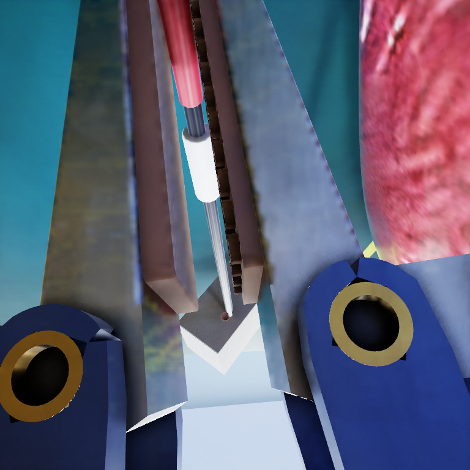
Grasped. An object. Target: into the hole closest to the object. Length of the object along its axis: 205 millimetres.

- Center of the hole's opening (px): (225, 316)
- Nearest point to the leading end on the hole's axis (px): (225, 315)
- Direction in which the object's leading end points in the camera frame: [0.04, 0.50, 0.87]
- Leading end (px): (230, 314)
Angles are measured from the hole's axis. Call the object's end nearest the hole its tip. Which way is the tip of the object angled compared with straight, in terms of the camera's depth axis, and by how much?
Away from the camera, 7.8°
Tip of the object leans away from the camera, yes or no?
Yes
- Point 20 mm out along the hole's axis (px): (222, 300)
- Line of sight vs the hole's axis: 25.5°
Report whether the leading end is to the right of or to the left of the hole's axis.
Right
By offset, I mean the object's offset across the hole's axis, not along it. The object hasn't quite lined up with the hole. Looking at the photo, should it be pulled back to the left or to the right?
It should be pulled back to the left.
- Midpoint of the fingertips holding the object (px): (174, 3)
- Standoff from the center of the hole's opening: 1.1 mm
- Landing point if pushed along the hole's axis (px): (230, 315)
